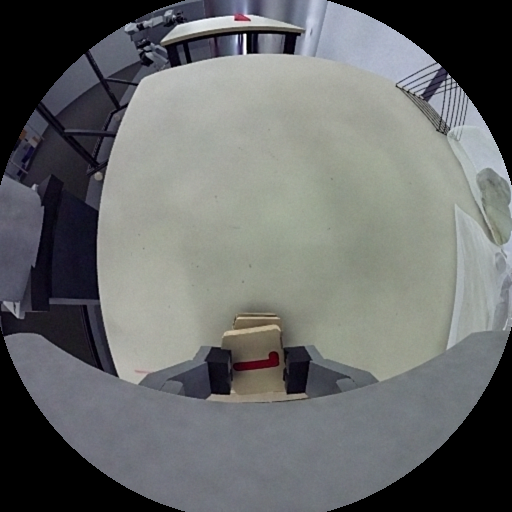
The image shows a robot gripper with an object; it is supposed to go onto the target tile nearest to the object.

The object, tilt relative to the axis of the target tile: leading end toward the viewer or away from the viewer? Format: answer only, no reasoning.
toward
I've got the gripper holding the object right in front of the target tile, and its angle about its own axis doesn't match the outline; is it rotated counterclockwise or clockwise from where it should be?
It's rotated 9° counterclockwise from where it should be.
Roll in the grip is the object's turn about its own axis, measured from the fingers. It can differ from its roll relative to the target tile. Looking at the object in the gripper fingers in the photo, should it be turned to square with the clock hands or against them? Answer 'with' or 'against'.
with
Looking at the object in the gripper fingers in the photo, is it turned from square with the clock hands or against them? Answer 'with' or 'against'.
against
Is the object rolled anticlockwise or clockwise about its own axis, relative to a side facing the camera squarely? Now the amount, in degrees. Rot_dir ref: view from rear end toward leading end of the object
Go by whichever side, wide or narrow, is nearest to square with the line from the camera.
anticlockwise, 9°
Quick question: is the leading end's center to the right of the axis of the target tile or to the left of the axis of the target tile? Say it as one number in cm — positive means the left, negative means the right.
0.2
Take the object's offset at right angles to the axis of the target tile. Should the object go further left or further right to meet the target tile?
right
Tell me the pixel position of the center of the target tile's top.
[257, 348]
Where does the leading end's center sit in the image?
[254, 360]
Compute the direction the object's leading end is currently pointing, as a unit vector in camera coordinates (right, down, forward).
[-0.01, 0.03, 1.00]
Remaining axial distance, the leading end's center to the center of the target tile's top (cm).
1.4 cm
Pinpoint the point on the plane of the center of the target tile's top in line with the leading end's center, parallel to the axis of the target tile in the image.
[254, 351]
